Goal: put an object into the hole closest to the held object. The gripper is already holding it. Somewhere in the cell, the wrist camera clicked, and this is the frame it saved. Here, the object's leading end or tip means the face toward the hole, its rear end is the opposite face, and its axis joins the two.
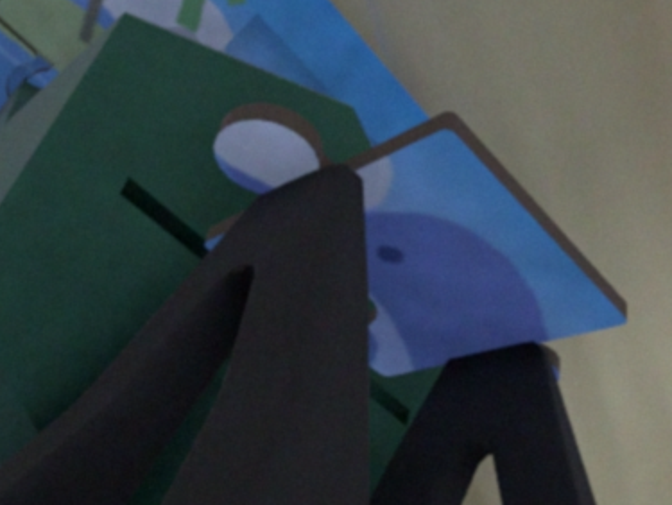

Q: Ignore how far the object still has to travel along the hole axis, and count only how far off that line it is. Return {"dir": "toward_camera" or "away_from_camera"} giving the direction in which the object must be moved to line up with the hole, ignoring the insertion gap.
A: {"dir": "away_from_camera"}

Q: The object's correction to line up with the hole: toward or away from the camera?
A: Away

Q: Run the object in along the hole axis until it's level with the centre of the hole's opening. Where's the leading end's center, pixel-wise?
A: x=271, y=320

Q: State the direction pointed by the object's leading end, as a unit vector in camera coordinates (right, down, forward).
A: [-0.69, 0.23, 0.69]

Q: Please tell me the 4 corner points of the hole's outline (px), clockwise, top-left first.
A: x=128, y=176, x=410, y=410, x=406, y=426, x=119, y=193

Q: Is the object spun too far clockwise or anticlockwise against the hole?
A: anticlockwise

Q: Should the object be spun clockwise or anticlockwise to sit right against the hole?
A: clockwise

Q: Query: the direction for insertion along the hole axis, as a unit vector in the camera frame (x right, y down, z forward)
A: [-0.69, 0.24, 0.69]

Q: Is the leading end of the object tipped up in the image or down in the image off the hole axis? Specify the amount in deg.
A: 0°

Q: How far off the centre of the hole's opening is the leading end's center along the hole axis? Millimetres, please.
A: 7 mm

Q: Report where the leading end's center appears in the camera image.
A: x=303, y=309

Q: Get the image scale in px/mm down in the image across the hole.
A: 6.3

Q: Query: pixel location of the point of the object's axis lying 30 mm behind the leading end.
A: x=478, y=252

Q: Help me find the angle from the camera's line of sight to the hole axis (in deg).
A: 47°

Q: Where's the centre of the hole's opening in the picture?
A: x=285, y=317

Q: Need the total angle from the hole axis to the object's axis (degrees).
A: 0°
